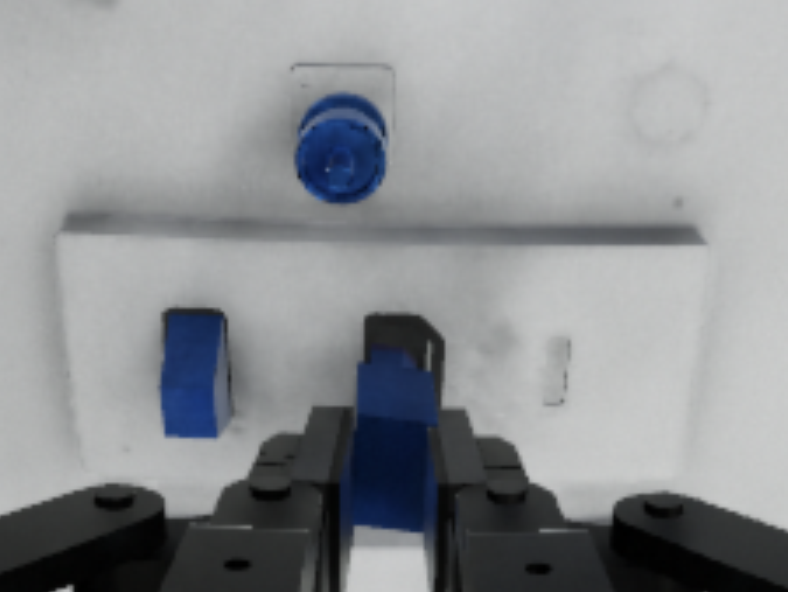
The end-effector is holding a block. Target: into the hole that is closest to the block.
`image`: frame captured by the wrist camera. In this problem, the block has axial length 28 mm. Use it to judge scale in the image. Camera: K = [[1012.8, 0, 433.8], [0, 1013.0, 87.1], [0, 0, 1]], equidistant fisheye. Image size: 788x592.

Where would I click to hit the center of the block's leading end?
[388, 389]

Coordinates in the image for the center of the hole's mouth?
[403, 372]

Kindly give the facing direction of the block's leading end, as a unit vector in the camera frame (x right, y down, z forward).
[-0.04, -0.21, 0.98]

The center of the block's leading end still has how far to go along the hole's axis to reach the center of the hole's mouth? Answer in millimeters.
3 mm

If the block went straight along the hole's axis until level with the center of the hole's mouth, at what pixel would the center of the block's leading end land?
[388, 382]

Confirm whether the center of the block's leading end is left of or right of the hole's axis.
left

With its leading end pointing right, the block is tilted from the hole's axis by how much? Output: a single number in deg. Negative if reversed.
1.4

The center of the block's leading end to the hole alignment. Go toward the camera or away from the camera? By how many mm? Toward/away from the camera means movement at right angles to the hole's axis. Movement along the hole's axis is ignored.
toward, 2 mm

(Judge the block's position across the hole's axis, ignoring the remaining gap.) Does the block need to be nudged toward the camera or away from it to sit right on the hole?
Toward it

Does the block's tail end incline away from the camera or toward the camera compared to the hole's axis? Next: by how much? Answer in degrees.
toward, 0.5°

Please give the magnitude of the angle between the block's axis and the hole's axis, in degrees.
1.5°
